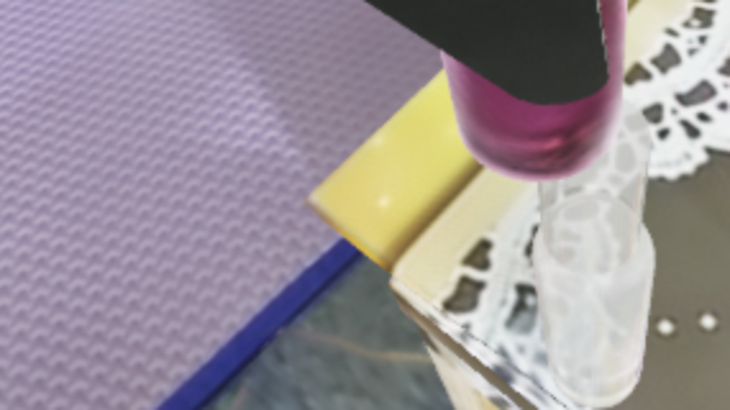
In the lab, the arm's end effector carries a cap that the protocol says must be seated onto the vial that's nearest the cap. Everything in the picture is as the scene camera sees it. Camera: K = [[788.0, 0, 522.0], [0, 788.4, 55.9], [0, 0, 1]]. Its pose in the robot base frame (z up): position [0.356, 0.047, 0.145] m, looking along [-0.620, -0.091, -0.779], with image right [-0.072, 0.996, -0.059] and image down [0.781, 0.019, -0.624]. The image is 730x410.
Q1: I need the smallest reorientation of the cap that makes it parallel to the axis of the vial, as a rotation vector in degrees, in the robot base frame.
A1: [0, 2, 0]
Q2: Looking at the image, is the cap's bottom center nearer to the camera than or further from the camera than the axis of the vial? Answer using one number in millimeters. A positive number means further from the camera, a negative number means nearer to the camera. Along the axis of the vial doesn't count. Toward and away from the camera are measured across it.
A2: 0.4
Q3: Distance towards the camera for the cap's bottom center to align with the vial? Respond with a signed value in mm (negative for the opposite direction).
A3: 0.4
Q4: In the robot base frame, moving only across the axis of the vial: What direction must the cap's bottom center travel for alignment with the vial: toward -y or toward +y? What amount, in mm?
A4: +y, 5.5 mm
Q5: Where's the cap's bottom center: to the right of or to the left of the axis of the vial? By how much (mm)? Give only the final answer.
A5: Left, 5.5 mm
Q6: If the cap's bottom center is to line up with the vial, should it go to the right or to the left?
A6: Right
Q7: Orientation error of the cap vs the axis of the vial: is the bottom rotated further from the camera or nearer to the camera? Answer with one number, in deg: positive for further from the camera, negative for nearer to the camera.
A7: -2
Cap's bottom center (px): (538, 111)
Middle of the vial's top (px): (592, 137)
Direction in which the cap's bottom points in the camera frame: [0.06, 0.65, 0.76]
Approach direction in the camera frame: [0.06, 0.62, 0.78]
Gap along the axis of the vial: 4.5 mm
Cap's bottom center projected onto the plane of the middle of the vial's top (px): (540, 135)
